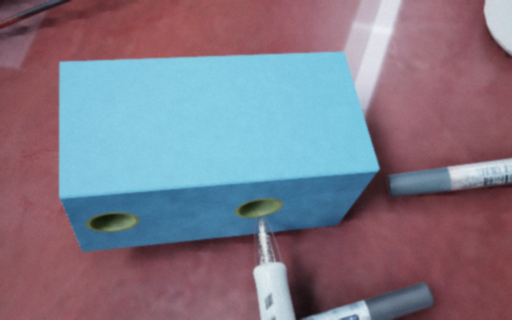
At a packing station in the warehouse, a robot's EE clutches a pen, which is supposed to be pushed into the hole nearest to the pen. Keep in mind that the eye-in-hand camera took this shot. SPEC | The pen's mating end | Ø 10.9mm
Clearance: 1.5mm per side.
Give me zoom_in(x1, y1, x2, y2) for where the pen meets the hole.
zoom_in(160, 140, 340, 320)
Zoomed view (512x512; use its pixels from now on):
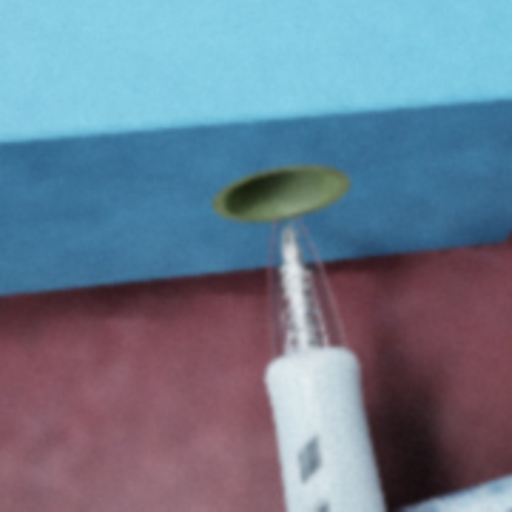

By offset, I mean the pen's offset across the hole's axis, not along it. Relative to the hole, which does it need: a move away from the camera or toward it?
toward

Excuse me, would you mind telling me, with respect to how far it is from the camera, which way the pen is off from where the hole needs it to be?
Too far from the camera

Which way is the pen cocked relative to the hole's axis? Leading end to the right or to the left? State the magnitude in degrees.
0°

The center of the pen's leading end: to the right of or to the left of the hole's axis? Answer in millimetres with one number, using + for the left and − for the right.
0.0

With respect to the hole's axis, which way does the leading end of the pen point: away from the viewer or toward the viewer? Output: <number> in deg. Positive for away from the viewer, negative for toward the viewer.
-2

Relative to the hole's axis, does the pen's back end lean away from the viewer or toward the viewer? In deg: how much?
Away, 2°
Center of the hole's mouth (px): (281,194)
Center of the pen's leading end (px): (286,218)
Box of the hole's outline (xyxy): [222, 170, 340, 218]
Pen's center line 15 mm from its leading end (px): (307,340)
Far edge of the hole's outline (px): (285,215)
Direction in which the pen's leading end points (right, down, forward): [-0.16, -0.89, 0.42]
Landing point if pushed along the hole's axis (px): (284,208)
